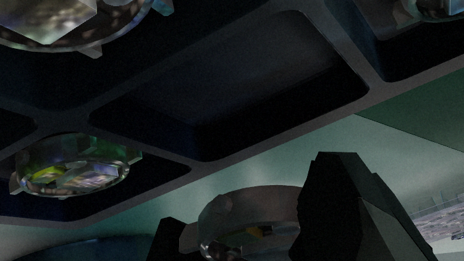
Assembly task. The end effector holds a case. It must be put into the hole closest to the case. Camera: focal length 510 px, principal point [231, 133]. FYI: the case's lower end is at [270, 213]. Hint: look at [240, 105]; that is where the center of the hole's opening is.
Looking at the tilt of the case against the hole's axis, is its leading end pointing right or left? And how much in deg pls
11.5 deg right

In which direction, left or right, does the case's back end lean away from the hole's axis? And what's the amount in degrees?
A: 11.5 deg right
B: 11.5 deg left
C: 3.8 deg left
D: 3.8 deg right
B

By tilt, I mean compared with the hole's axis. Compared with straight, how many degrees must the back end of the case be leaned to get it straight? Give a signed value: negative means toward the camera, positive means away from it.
+12.2°

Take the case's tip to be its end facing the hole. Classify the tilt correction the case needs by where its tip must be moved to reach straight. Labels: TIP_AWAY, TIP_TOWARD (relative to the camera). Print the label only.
TIP_TOWARD
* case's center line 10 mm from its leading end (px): [272, 251]
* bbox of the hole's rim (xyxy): [77, 3, 373, 163]
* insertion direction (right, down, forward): [-0.23, -0.90, 0.38]
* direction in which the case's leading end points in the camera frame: [-0.01, -0.84, 0.55]
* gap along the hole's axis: 32.1 mm
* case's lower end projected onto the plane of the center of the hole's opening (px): [240, 104]
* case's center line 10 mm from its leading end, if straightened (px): [280, 252]
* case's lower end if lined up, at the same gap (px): [270, 214]
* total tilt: 16.7 deg
